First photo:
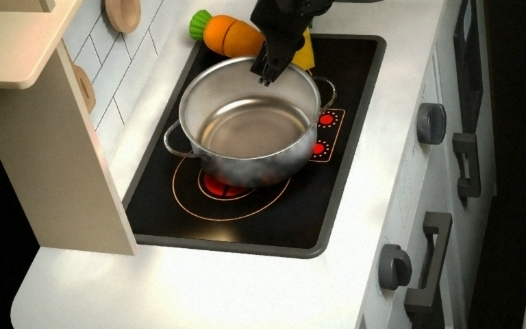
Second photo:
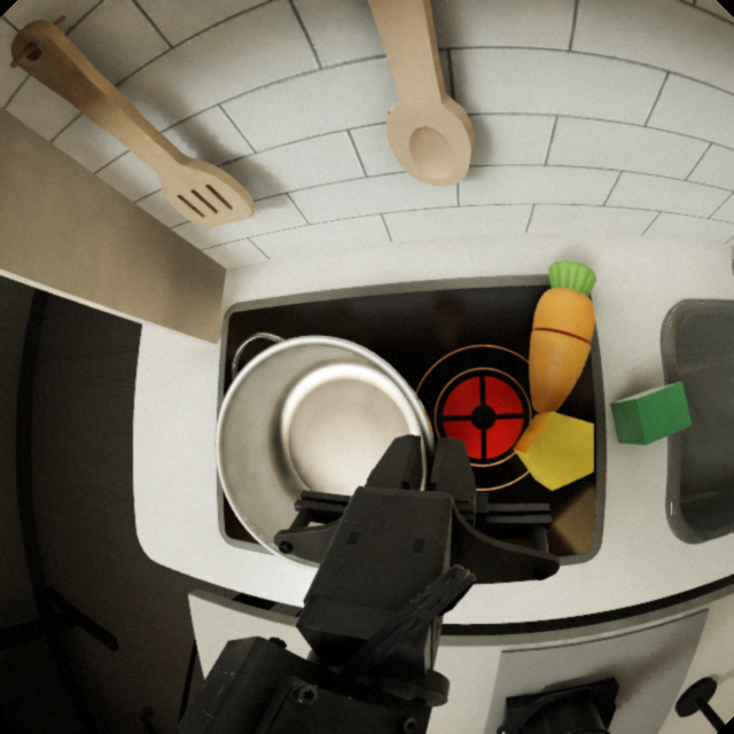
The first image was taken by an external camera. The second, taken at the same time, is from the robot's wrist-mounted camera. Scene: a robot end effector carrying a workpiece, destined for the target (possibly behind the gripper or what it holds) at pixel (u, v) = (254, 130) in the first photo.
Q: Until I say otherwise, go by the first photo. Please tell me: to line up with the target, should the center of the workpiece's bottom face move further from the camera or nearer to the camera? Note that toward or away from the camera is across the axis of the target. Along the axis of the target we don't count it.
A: Further

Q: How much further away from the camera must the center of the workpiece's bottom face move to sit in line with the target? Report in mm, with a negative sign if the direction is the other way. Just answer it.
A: 29.8

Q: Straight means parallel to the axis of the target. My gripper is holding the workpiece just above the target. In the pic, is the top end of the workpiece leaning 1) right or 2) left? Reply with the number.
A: 1

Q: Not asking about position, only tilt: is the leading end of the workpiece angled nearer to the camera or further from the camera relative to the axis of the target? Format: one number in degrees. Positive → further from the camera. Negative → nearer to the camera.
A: 6
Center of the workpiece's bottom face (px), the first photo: (255, 145)
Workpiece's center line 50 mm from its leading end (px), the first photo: (249, 106)
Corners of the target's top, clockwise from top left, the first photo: (205, 34), (379, 39), (314, 249), (115, 232)
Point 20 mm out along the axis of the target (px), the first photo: (249, 115)
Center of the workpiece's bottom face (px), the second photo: (346, 445)
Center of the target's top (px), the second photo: (393, 427)
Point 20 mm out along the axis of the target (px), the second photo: (387, 426)
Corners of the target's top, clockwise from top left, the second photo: (229, 312), (579, 282), (591, 553), (224, 537)
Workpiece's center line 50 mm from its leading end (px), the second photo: (310, 460)
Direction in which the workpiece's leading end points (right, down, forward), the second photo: [0.30, 0.06, 0.95]
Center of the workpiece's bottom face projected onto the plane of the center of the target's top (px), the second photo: (351, 444)
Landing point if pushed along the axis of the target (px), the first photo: (257, 153)
